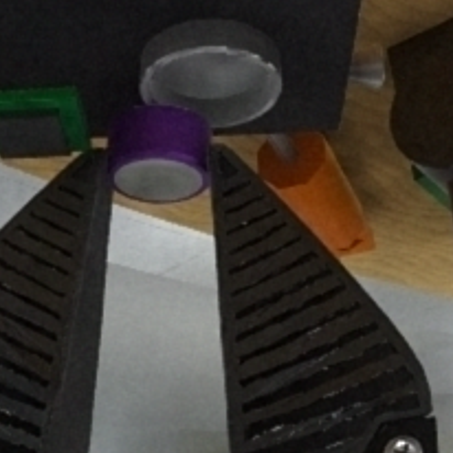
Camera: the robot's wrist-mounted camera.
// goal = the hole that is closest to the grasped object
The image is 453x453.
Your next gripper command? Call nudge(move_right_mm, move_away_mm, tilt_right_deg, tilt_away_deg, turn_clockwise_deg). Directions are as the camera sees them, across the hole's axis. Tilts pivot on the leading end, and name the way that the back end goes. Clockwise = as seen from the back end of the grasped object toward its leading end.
nudge(8.4, -12.0, 0, 0, 0)
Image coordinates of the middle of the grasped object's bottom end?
(159, 131)
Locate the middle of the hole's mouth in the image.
(210, 91)
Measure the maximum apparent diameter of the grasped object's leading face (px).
104 px
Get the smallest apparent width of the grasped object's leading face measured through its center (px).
55 px
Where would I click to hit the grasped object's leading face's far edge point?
(161, 157)
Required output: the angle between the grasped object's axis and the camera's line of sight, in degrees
58 degrees
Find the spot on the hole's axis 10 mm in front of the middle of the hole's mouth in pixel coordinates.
(211, 143)
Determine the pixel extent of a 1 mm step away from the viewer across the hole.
3.5
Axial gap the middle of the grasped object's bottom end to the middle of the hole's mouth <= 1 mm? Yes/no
yes
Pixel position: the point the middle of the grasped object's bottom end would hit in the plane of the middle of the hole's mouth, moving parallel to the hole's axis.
(160, 130)
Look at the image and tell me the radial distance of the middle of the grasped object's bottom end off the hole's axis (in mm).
14.6 mm
